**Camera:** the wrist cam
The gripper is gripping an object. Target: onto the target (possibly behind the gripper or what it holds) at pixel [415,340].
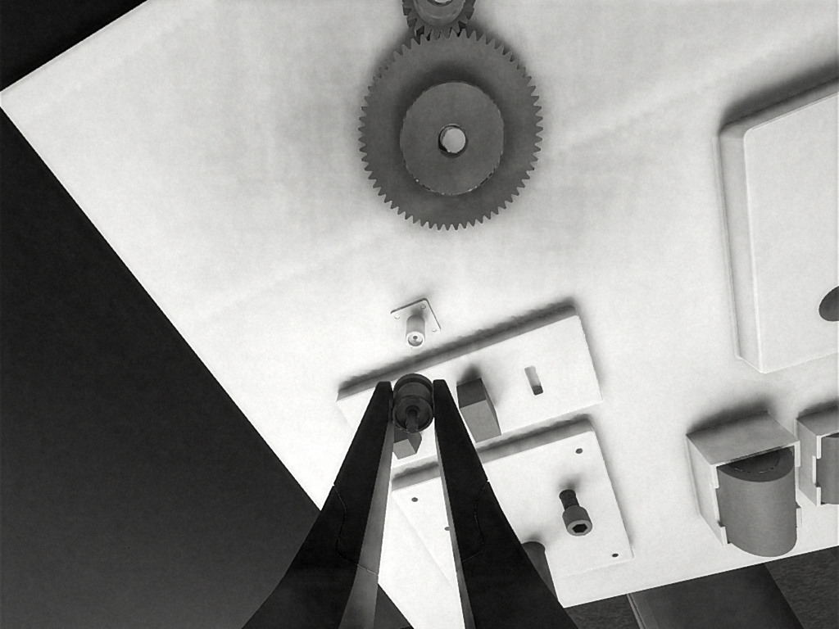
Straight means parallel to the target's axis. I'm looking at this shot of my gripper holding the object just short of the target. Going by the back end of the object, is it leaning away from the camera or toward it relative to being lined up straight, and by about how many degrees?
Toward the camera, 9.3°
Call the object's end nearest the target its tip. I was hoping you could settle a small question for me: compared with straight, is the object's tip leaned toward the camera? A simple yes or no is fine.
No
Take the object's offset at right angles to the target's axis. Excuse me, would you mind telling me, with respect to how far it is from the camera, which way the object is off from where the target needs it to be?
Too far from the camera
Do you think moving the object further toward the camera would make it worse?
No
